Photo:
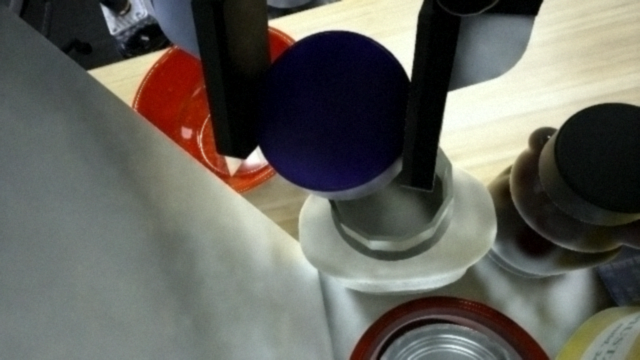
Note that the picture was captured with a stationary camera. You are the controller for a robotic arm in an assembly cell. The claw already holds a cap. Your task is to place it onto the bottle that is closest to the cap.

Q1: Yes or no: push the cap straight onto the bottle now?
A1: No. Swing the cap's back end 4.6 degrees to the right and 11.2 degrees away from the viewer, pivoting on its lower end. Shift the cap 9 mm to the right and 16 mm toward the viewer. Then guide it straight on.
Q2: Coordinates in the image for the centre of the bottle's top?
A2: [387, 179]
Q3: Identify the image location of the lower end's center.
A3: [342, 127]
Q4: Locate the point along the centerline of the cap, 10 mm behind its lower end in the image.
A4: [335, 117]
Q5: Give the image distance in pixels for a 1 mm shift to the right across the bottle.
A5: 3.6
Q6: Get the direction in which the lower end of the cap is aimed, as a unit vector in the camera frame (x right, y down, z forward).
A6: [0.24, 0.13, 0.96]
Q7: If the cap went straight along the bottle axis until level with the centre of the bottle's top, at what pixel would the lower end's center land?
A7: [345, 138]
